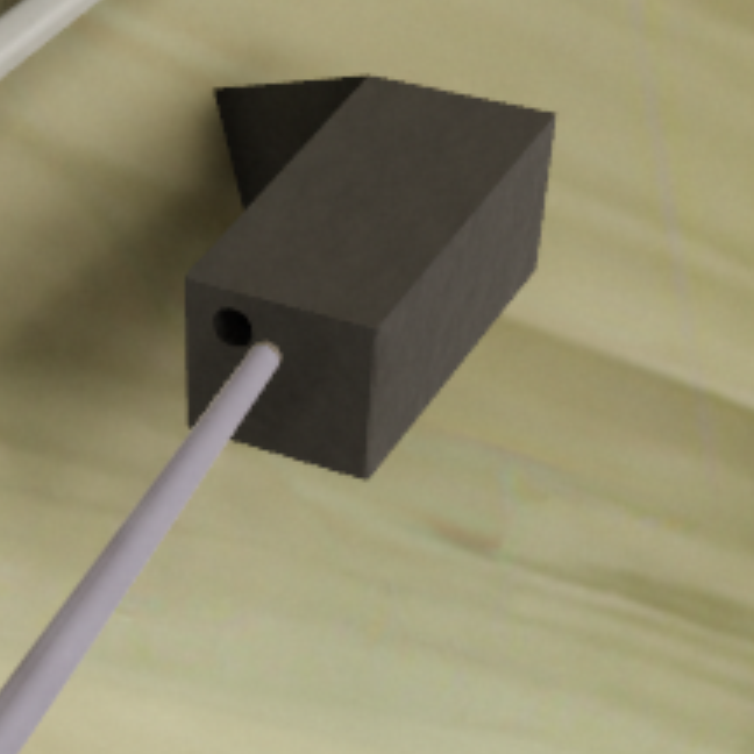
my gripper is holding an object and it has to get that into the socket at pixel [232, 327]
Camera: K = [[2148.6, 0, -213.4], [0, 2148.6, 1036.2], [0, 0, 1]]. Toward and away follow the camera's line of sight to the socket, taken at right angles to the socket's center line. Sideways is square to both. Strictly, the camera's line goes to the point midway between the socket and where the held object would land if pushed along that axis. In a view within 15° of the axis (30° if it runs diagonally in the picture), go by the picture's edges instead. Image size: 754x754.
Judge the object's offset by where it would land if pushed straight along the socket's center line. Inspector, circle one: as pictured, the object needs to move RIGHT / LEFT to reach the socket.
Left
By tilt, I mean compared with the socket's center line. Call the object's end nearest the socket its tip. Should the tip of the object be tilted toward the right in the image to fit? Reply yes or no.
yes
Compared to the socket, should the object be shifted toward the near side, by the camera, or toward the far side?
Toward the far side, 9.5 mm.
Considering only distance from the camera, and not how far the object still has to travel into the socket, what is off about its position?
It is too close to the camera
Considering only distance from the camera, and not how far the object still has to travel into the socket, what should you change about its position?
Move it farther from the camera
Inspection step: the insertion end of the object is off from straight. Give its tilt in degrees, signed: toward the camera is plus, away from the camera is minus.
-5°
